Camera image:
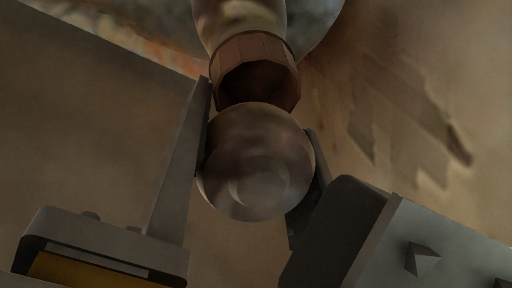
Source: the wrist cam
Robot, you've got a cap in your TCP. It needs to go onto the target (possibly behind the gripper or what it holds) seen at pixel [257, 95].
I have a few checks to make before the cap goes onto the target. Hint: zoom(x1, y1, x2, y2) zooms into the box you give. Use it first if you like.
zoom(70, 20, 330, 280)
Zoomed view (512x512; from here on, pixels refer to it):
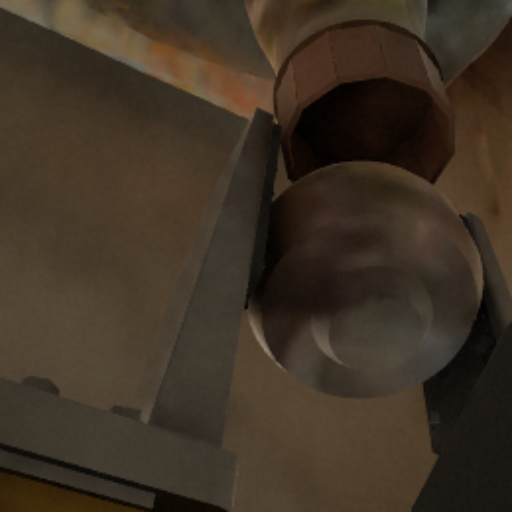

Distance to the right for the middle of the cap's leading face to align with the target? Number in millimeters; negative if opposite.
+6.6

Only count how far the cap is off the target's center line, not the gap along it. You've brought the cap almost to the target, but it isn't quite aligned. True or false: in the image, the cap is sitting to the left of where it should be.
True

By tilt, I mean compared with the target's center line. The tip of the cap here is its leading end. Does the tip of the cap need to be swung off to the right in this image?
Yes.

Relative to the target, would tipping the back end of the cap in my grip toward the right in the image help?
No

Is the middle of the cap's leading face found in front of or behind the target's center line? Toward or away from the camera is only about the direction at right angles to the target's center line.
Behind

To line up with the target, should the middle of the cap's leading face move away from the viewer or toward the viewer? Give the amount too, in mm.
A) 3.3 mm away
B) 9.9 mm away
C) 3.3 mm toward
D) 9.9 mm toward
D

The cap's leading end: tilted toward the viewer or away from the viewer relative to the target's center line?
Away

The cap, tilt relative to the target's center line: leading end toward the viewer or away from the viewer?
Away

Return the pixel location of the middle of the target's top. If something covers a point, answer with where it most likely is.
(369, 148)

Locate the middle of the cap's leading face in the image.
(357, 257)

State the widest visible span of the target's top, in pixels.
176

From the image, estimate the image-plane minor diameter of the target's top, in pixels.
138

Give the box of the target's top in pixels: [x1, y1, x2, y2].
[280, 70, 455, 212]

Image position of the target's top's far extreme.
(380, 210)

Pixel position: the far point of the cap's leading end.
(376, 341)

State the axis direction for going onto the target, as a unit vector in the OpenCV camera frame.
[-0.13, -0.72, 0.68]

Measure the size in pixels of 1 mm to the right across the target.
4.8

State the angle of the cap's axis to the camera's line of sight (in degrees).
29

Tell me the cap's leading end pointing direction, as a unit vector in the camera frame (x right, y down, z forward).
[-0.13, -0.46, 0.88]

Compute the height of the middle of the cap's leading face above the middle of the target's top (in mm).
20.4

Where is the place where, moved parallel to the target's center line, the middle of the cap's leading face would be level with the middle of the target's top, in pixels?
(345, 188)
